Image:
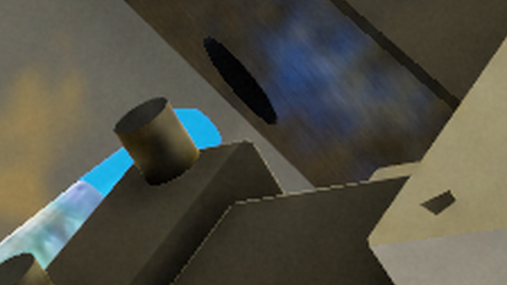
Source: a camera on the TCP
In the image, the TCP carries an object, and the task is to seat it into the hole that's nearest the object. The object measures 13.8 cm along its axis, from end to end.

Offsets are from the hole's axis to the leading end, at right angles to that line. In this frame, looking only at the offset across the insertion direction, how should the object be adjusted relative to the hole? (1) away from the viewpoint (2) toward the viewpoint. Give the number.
1

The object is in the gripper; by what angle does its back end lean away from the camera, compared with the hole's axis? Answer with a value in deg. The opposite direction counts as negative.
-8

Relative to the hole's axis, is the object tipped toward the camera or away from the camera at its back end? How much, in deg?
toward, 8°
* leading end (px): [205, 126]
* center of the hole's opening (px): [239, 80]
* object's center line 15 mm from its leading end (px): [102, 208]
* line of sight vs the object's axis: 72°
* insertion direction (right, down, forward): [0.78, -0.62, 0.01]
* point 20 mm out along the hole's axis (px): [100, 191]
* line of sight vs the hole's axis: 78°
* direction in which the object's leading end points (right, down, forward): [0.78, -0.61, 0.14]
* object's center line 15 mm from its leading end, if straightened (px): [99, 210]
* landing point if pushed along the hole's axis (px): [253, 88]
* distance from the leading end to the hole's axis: 3.1 mm
